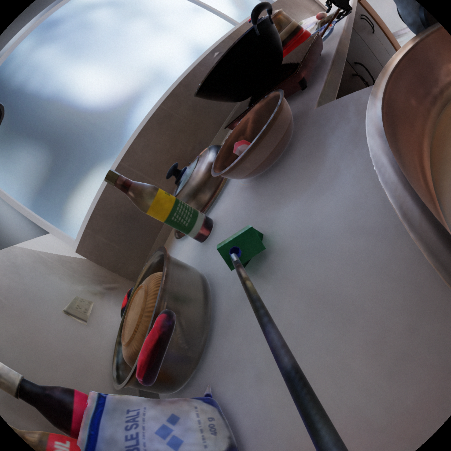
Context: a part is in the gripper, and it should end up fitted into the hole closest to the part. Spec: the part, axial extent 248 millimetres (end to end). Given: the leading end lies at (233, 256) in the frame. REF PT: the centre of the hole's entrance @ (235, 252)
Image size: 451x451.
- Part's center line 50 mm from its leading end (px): (240, 270)
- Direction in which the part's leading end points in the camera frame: [-0.07, -0.08, 0.99]
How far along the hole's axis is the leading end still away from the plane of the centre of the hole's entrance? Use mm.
Unclear from nearly end-on: probably 0 to 14 mm. A look from the side would help.
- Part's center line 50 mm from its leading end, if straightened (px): (238, 269)
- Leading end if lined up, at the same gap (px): (235, 253)
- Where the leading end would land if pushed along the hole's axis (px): (233, 255)
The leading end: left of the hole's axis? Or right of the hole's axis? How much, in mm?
Left, 2 mm
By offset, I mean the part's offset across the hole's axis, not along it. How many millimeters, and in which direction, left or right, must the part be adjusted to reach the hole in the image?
2 mm, right
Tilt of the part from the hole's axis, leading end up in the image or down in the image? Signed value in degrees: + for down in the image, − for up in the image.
-1
